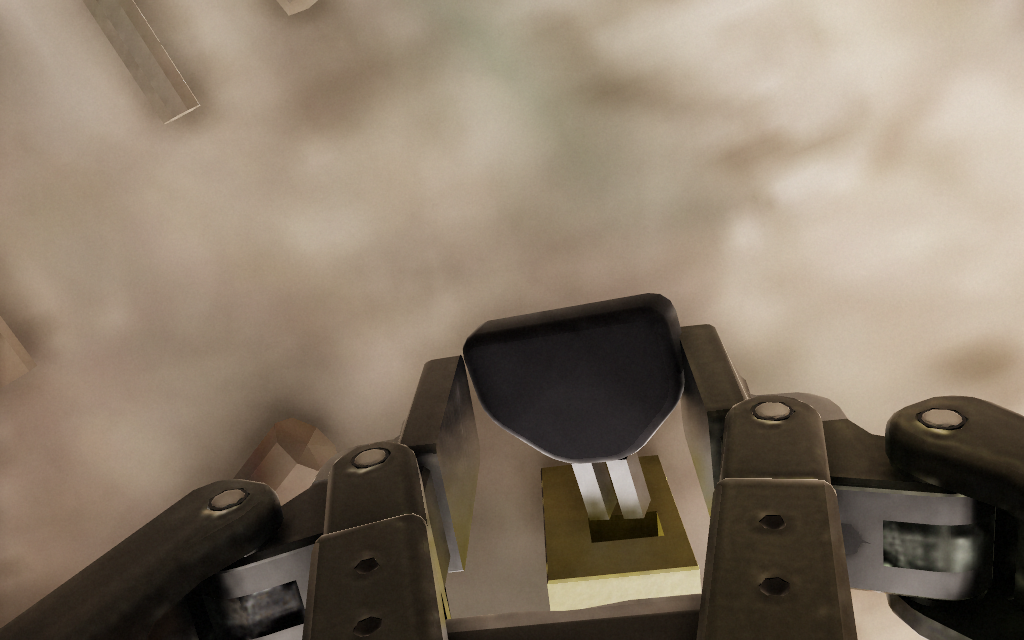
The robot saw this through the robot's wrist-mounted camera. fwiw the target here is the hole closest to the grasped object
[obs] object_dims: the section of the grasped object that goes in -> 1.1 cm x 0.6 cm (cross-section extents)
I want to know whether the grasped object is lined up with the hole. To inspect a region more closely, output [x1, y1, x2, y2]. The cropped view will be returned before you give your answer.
[440, 270, 760, 590]
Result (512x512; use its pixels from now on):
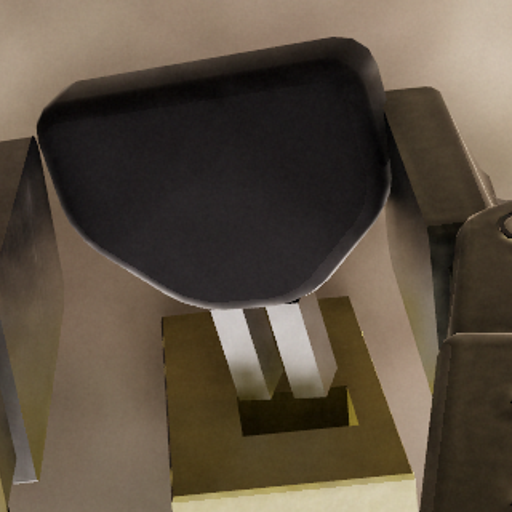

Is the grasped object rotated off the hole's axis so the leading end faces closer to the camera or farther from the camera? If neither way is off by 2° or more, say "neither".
neither

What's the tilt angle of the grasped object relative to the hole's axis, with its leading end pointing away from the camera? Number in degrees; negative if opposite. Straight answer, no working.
1

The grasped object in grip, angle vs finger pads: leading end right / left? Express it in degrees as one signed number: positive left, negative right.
-9

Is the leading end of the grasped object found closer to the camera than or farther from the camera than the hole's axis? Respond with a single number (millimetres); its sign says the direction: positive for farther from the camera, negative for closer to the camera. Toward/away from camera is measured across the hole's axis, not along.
1.8

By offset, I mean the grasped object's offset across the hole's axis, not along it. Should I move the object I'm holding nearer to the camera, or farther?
I should move it nearer.

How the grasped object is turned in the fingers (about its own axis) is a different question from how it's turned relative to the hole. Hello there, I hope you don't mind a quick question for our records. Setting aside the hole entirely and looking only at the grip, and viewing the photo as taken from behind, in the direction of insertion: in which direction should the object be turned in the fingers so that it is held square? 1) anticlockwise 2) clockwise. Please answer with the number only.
1

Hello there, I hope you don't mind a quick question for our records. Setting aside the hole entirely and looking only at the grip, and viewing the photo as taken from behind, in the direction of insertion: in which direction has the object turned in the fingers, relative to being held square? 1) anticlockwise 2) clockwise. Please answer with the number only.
2

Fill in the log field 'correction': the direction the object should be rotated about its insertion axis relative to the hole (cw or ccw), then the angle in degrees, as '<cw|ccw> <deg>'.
ccw 22

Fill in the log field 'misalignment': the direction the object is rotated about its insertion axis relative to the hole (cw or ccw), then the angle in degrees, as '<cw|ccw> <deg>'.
cw 22

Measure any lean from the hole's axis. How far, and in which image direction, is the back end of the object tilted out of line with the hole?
11° to the left

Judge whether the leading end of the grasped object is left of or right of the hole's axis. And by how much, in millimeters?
0.6 mm left
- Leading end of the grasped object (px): (288, 384)
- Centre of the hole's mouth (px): (295, 410)
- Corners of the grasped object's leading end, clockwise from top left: (253, 371), (337, 367), (326, 397), (240, 400)
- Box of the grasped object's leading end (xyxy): [240, 367, 337, 400]
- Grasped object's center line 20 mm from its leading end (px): (243, 240)
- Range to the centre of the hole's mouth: 16.1 cm
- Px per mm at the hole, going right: 8.3
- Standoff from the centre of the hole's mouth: 2.6 mm
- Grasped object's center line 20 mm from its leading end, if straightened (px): (275, 234)
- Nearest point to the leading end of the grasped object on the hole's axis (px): (294, 391)
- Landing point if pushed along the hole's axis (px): (290, 402)
